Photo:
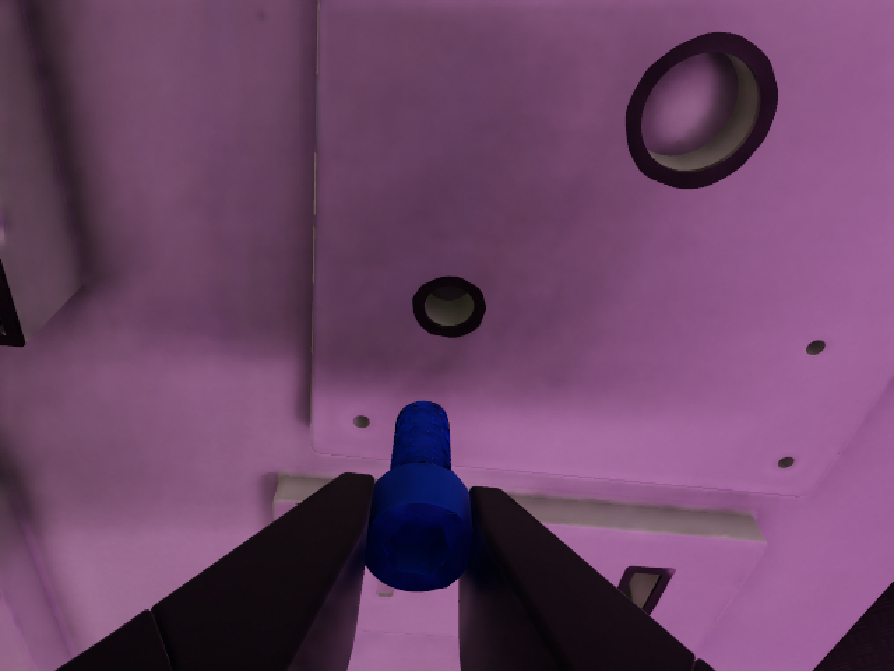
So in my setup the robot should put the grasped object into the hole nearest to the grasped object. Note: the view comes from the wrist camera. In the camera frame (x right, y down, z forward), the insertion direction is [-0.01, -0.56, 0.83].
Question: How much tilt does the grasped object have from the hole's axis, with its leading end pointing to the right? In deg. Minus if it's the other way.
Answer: -1
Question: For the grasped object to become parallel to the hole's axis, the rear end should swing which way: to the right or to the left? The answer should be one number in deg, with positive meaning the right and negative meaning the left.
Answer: -1
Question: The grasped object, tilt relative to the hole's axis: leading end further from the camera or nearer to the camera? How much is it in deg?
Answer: further, 12°
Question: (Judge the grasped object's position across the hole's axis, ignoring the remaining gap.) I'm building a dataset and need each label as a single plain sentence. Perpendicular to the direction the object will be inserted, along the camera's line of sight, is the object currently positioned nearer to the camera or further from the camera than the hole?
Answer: It is positioned further from the camera.
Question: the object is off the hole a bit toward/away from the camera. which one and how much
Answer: away, 8 mm
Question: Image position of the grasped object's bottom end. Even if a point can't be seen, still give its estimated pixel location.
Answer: (422,423)
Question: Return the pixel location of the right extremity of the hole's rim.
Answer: (474,308)
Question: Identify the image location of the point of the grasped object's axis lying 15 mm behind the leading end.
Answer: (422,481)
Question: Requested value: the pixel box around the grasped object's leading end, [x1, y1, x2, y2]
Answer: [395, 400, 449, 446]
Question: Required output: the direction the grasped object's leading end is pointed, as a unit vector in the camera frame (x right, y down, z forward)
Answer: [-0.04, -0.37, 0.93]
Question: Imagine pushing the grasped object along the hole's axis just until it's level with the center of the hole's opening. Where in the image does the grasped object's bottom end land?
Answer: (424,345)
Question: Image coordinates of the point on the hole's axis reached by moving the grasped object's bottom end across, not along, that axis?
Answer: (451,382)
